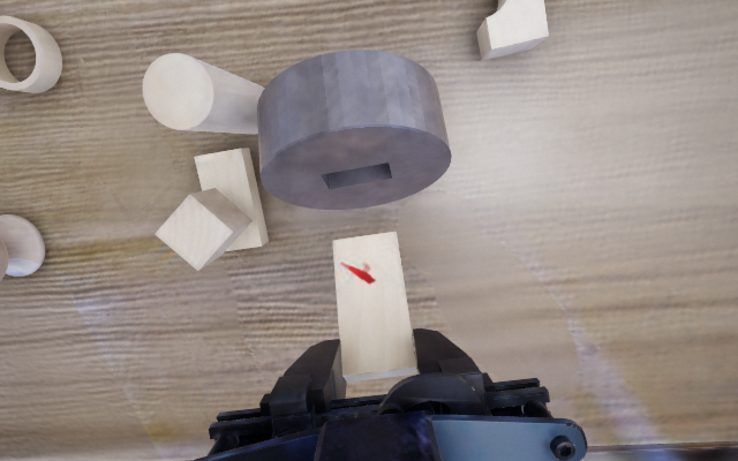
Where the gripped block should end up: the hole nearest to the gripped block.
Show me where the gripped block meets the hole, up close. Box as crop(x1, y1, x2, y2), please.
crop(170, 111, 520, 461)
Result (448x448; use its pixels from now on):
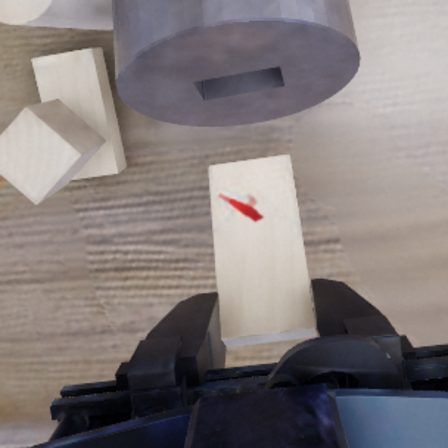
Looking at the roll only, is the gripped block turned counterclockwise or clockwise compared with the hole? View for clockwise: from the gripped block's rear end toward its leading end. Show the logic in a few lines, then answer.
Across its leading end, its midline runs from [210, 174] to [290, 163]
Matched to the hole, that would run from [211, 175] to [290, 161]
So it's rolled about 5° clockwise
So: Clockwise
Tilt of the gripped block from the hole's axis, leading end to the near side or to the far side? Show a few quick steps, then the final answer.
If it were straight, the gripped block would be seen about 74° from end-on
It's seen about 62° from end-on
Its rear end leans 74 - 62 = 12° to the near side, so its leading end points to the far side
So: Far side
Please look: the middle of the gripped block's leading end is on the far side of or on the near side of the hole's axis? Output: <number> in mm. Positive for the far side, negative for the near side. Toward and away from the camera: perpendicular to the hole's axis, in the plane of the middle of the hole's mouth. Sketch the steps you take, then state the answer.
Leading end at [250, 168], hole at [240, 84]
Gap along the axis ≈ 32.5 mm
Pushed straight in, it lands at [240, 87]
Its miss has a component of 3.5 px to the far side
Scale that way ≈ 1.09 px/mm
Offset = 3.5 / 1.09 = 3.2 mm
So: 3.2
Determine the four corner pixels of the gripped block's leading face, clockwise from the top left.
[207, 164], [289, 153], [290, 172], [213, 183]
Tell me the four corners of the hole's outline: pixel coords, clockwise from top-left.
[192, 82], [279, 66], [284, 86], [204, 100]
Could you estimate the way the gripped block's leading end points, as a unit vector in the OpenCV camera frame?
[-0.11, -0.87, 0.49]
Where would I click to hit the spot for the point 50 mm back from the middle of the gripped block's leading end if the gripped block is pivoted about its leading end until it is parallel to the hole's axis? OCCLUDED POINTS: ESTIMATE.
[268, 309]
